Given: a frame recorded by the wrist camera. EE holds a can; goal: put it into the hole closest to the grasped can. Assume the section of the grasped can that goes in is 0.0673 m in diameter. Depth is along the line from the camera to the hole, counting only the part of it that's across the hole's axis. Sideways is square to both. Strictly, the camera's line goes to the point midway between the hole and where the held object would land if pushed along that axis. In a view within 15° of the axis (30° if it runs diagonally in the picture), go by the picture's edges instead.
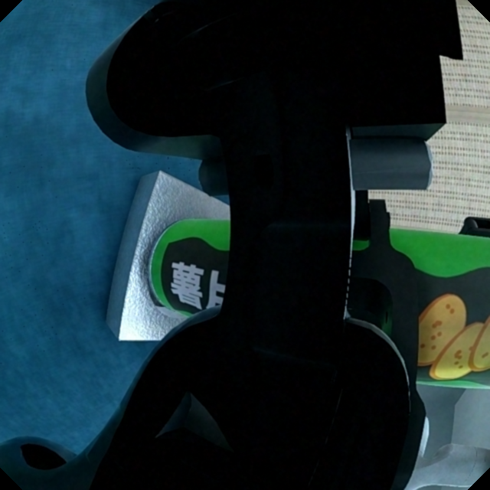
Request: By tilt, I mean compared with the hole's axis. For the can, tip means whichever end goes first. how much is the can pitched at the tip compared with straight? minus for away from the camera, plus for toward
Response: +5°
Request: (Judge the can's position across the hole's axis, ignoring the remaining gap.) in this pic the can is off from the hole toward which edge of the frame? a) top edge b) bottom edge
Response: a
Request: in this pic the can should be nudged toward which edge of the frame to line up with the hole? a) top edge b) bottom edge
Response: b
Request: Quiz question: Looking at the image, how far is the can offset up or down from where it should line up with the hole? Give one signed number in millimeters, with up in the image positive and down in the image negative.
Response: +7 mm
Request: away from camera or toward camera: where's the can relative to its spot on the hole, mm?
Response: toward camera, 10 mm
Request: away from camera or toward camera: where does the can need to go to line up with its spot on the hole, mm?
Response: away from camera, 10 mm
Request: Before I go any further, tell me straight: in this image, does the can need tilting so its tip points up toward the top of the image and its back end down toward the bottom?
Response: Yes
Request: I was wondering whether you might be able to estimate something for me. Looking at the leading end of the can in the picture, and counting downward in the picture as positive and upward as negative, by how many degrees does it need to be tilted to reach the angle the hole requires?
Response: -4°
